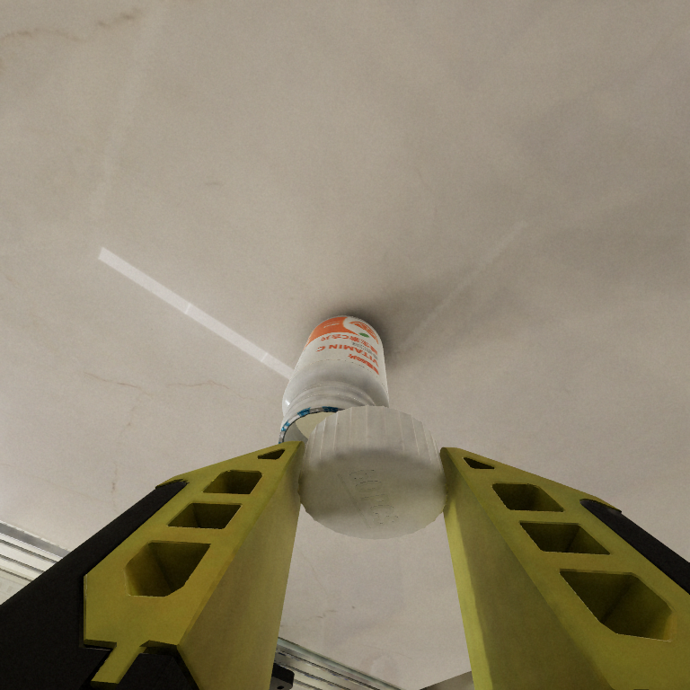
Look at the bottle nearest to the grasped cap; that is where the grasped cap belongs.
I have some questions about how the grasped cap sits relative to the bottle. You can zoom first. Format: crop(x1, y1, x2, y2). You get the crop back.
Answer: crop(230, 320, 530, 620)
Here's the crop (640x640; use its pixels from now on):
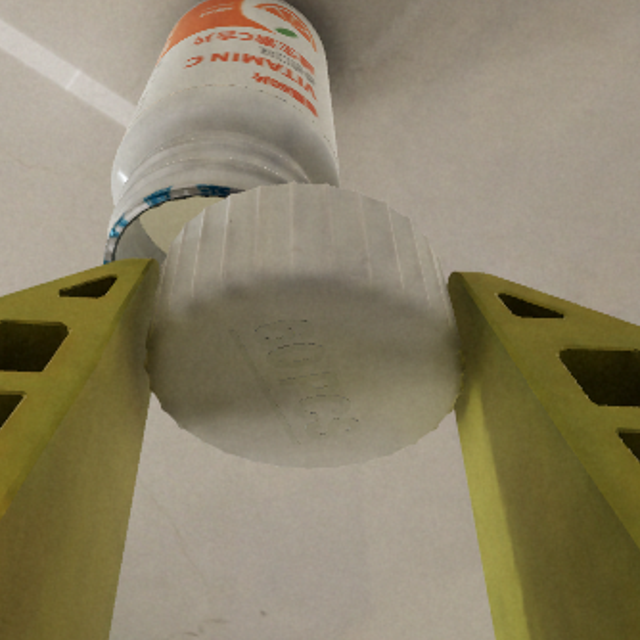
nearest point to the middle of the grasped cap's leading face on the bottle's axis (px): [209, 297]
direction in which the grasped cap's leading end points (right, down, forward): [0.06, -0.48, 0.87]
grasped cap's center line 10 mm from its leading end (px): [301, 348]

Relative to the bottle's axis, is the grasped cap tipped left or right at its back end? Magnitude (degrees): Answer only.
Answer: right, 1°
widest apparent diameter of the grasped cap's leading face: 281 px
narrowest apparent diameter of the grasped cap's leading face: 195 px
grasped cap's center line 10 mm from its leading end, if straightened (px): [300, 345]
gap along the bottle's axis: 4 mm
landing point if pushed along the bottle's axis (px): [299, 268]

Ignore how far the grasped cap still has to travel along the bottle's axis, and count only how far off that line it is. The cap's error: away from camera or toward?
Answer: Toward the camera.

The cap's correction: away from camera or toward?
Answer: Away from the camera.

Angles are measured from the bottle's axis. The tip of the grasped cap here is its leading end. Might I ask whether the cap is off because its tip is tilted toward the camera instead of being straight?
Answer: Yes
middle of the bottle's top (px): [212, 277]
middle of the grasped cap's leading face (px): [300, 288]
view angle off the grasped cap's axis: 49°
